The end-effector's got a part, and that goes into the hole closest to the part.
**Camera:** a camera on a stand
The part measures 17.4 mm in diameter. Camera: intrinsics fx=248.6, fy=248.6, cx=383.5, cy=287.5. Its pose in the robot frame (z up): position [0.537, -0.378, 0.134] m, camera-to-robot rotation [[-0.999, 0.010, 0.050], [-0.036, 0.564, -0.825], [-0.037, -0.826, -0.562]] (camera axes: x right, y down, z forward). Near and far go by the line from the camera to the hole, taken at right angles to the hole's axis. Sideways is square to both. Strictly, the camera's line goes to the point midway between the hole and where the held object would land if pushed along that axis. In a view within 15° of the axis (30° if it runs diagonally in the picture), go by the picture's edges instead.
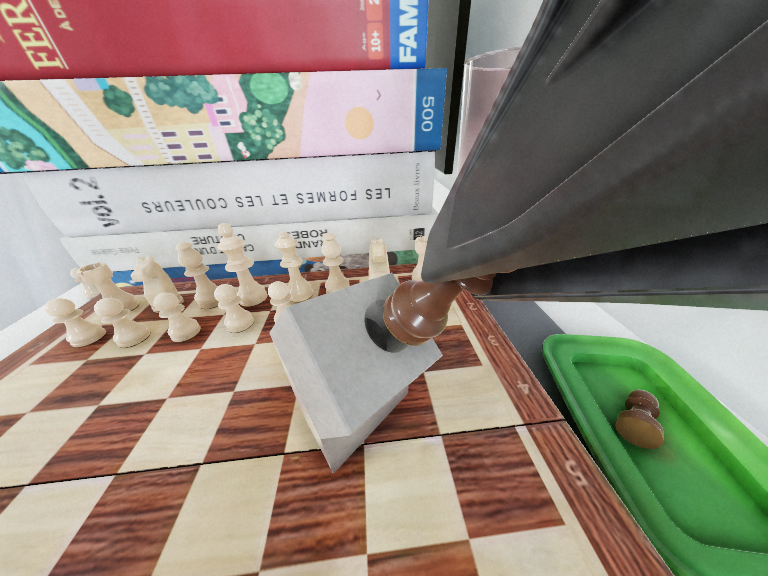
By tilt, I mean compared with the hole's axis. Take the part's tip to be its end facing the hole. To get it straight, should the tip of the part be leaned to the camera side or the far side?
Lean it 4° to the camera side.
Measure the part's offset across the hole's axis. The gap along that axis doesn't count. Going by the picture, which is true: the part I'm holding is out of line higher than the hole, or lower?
lower
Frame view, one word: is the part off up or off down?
down
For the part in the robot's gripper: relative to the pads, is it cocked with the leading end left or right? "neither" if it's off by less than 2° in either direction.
neither
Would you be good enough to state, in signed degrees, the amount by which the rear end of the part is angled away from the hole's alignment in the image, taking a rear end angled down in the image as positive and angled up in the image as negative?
-5°
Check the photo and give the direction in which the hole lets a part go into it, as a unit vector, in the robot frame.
[0.57, -0.30, -0.76]
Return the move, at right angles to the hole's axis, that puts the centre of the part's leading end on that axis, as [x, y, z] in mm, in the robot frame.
[-0.1, -1.9, 0.7]
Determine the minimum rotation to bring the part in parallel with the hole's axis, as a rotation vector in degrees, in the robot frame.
[-1, -6, 1]
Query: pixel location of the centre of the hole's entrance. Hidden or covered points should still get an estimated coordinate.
(389, 324)
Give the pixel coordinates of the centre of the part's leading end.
(408, 317)
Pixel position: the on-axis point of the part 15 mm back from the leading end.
(438, 292)
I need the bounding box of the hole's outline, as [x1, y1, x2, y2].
[364, 299, 411, 352]
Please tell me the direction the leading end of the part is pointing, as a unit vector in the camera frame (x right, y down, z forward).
[-0.44, 0.52, 0.73]
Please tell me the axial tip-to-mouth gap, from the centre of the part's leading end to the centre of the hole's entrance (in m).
0.0105 m
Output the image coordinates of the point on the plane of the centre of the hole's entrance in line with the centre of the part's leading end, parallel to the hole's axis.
(389, 330)
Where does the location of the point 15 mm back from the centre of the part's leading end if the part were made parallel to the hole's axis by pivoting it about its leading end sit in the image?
(443, 295)
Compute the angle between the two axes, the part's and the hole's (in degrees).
6°
